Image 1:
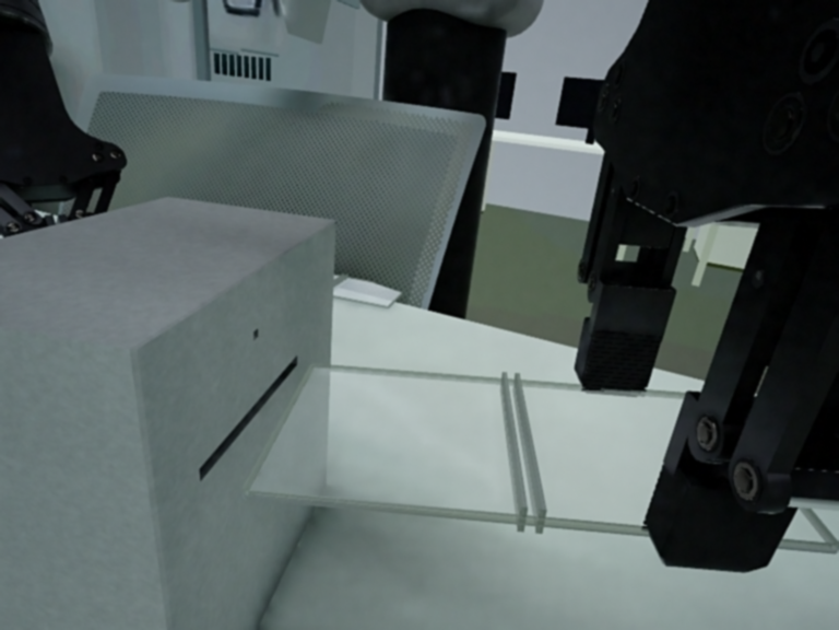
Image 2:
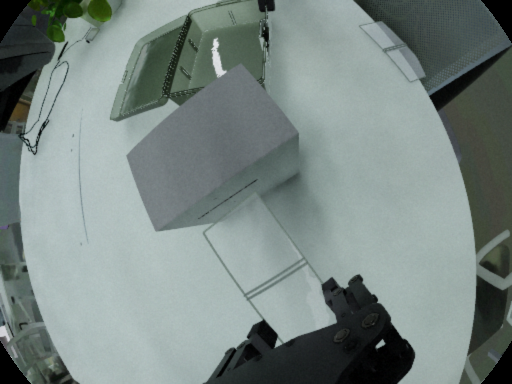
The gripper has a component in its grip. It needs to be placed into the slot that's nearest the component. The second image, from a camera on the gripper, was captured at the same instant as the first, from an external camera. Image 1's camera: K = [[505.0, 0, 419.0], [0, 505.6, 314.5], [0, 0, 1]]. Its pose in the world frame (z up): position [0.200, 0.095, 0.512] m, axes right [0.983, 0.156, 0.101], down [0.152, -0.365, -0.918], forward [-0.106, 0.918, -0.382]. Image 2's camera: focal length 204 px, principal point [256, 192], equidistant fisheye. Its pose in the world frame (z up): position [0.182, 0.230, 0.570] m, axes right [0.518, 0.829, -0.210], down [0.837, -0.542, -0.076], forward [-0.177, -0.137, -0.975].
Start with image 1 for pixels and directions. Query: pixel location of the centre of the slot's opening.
[257, 406]
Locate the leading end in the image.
[282, 418]
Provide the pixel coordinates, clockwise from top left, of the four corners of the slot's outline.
[297, 354], [297, 364], [200, 481], [199, 469]
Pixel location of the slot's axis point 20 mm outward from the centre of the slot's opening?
[338, 421]
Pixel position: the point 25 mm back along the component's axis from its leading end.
[389, 427]
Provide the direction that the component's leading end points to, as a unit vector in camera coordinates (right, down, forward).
[-1.00, -0.07, 0.05]
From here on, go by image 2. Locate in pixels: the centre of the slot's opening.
[226, 200]
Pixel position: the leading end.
[227, 212]
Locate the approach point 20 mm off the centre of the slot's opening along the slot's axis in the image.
[241, 225]
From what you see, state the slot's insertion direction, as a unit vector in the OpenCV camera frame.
[-0.52, -0.84, 0.18]
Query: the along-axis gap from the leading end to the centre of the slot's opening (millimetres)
7.7
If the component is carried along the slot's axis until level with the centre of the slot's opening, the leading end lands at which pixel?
[221, 202]
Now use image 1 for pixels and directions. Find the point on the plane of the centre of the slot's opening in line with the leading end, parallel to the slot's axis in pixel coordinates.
[250, 412]
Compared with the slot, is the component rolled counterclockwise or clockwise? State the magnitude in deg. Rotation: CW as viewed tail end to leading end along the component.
2° counterclockwise
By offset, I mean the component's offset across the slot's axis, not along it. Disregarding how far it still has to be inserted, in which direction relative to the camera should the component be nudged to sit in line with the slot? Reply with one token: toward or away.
away
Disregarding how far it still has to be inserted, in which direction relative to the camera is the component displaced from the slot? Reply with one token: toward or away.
toward
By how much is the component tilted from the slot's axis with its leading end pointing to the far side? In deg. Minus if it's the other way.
-2
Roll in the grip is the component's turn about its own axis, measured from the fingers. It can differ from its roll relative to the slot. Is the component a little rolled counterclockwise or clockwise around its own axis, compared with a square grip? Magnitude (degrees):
1° counterclockwise
